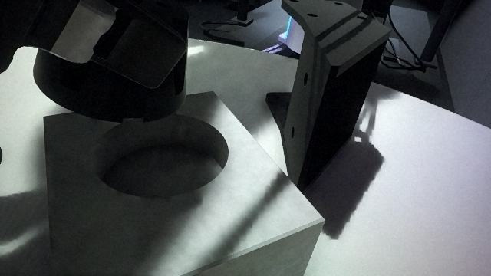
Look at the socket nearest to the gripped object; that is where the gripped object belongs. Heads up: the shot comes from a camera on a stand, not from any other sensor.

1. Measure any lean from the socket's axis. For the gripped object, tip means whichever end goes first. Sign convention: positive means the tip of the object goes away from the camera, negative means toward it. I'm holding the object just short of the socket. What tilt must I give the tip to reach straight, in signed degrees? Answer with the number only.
-5

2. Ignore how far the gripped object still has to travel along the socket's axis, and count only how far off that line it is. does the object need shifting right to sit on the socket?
yes

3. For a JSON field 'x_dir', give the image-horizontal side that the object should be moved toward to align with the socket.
right

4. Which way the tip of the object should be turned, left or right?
It should be turned to the right.

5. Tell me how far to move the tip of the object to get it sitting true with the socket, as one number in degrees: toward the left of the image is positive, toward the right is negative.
-13°

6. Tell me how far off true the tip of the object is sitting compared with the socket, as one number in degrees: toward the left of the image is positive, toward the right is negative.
13°

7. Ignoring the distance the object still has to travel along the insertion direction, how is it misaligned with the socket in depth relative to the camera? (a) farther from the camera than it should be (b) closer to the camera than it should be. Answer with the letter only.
a

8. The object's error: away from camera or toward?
Away from the camera.

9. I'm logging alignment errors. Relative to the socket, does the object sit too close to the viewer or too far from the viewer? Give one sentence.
It sits too far from the viewer.
